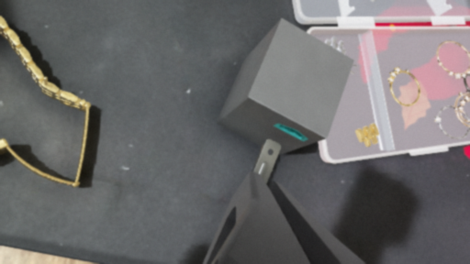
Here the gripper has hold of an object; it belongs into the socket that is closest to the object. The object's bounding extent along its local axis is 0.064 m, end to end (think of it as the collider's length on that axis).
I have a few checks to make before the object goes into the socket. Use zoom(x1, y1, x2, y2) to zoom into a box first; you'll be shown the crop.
zoom(220, 80, 320, 180)
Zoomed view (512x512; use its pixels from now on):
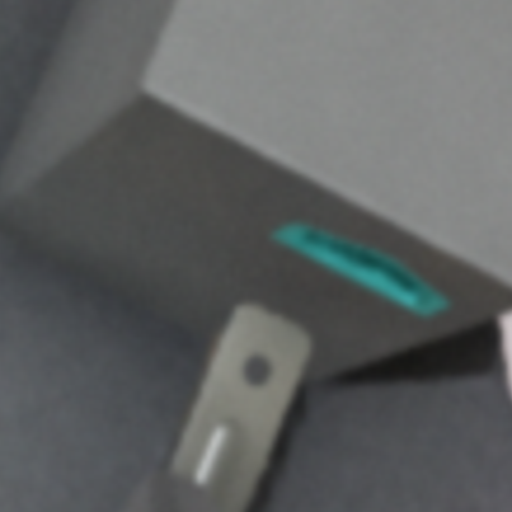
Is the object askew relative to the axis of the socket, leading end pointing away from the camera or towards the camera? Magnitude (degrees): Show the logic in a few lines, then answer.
If it were straight, the object would be seen about 71° from end-on
It's seen about 79° from end-on
Its rear end leans 79 - 71 = 8° away from the camera, so its leading end points towards the camera
So: 8° towards
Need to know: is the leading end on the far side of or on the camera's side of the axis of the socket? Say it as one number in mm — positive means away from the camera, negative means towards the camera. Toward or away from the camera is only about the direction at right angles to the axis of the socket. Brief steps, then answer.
Leading end at (275, 315), socket at (367, 267)
Gap along the axis ≈ 6.0 mm
Pushed straight in, it lands at (303, 241)
Its miss has a component of 1.3 px towards the camera
Scale that way ≈ 5.03 px/mm
Offset = 1.3 / 5.03 = 0.3 mm
So: -0.3
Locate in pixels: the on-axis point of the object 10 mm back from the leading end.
(222, 446)
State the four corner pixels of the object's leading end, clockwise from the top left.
(231, 295), (240, 295), (317, 335), (309, 335)
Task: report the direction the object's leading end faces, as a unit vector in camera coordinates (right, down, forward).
[0.38, -0.91, 0.18]
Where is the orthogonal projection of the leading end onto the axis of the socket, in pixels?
(339, 341)
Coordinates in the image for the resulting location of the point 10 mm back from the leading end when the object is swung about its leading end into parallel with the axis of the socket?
(224, 443)
